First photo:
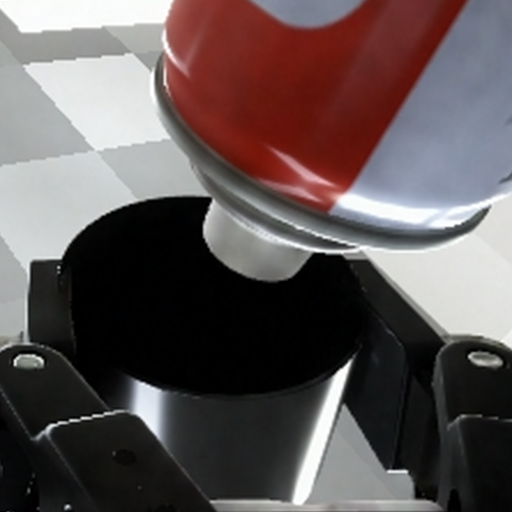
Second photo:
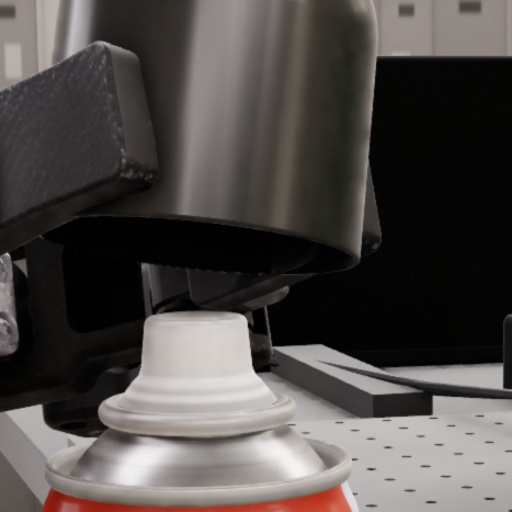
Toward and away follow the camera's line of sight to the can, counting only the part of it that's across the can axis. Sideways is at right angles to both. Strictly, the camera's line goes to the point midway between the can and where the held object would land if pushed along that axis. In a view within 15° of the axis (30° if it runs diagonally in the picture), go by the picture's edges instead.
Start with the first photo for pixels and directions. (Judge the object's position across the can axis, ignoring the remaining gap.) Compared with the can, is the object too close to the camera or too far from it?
Too far

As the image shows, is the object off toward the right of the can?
No

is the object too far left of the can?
yes

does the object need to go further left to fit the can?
no

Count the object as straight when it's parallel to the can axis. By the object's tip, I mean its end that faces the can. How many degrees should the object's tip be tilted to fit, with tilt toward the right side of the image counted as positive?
14°

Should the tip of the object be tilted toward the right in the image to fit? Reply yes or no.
yes

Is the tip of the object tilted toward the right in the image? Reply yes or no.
no
